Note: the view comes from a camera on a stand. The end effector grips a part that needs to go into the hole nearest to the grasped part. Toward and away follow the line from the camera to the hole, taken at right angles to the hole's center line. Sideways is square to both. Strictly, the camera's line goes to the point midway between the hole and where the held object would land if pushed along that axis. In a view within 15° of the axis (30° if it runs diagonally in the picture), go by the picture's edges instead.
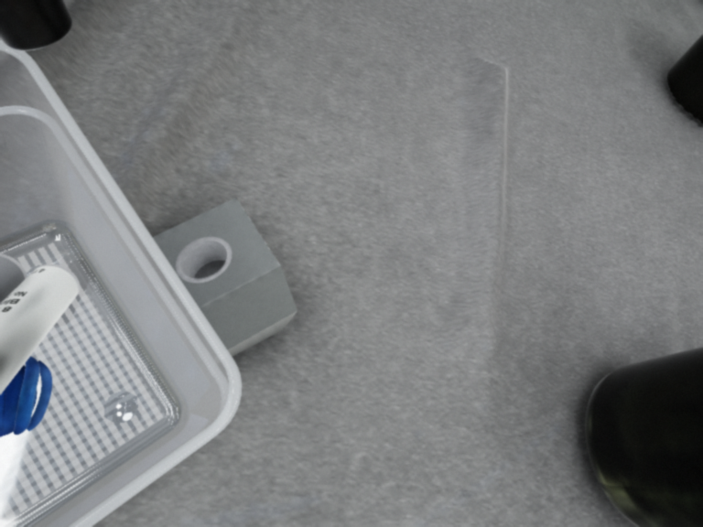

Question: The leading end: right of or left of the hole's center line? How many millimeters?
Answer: Left, 4.6 mm
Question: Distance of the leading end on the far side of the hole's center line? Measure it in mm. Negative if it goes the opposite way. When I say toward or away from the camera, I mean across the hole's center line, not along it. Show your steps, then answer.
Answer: Leading end at (41, 35), hole at (203, 259)
Gap along the axis ≈ 79.6 mm
Pushed straight in, it lands at (193, 269)
Its miss has a component of 3.9 px closer to the camera
Scale that way ≈ 2.26 px/mm
Offset = 3.9 / 2.26 = 1.7 mm
Final answer: -1.7
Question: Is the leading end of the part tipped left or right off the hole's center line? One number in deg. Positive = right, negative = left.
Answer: 0
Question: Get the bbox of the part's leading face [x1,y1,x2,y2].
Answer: [6, 17, 75, 53]
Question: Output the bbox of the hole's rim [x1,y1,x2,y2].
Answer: [180, 240, 227, 278]
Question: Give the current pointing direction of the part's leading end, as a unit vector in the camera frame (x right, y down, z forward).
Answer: [0.09, 0.58, 0.81]
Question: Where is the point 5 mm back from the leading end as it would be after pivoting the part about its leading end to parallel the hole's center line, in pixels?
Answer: (24, 8)
